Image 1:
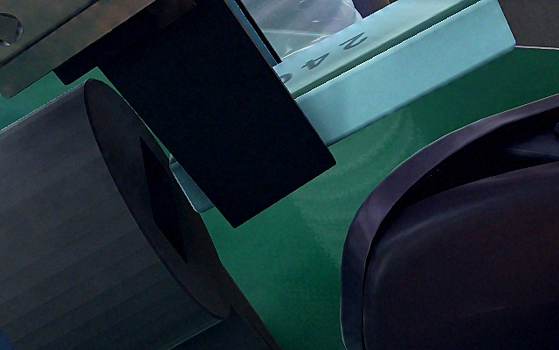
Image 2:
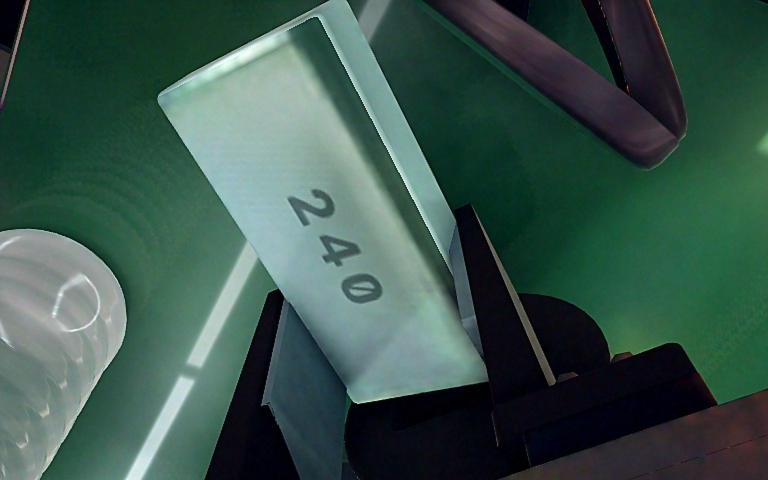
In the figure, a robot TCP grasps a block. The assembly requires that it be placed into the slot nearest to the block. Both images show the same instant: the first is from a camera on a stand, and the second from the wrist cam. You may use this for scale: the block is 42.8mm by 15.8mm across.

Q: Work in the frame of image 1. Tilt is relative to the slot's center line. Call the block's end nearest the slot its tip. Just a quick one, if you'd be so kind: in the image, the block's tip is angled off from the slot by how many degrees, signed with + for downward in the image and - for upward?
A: -2°
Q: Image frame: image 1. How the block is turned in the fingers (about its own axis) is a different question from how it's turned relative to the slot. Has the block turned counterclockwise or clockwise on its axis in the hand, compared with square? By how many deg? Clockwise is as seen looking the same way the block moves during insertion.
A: 15 degrees clockwise
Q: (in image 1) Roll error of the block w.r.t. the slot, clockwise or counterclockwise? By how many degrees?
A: 16 degrees clockwise
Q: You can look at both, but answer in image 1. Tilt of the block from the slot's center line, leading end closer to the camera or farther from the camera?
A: Closer
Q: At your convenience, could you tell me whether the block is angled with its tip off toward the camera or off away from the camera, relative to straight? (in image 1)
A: Toward
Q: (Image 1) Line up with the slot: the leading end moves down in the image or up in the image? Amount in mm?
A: 4.4 mm down
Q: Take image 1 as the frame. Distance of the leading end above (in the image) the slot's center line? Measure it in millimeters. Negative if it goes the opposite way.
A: +4.4
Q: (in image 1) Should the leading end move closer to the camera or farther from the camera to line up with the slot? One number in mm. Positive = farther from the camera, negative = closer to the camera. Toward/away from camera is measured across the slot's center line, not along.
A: -4.6
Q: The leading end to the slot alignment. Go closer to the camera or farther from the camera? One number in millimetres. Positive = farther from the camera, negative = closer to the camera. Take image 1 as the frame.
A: -4.6
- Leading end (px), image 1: (182, 166)
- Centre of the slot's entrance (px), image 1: (162, 196)
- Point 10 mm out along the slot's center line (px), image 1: (195, 178)
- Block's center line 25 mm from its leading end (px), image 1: (264, 122)
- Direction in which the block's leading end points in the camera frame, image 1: [-0.88, 0.46, 0.07]
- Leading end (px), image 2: (433, 373)
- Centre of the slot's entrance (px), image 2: (467, 383)
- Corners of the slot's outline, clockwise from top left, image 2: (391, 389), (541, 334), (555, 375), (391, 433)
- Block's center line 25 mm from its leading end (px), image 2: (388, 296)
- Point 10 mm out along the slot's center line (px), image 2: (452, 355)
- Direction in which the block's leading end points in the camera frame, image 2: [0.45, 0.81, 0.38]
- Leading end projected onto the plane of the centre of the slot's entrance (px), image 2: (445, 394)
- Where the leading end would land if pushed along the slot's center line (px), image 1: (157, 180)
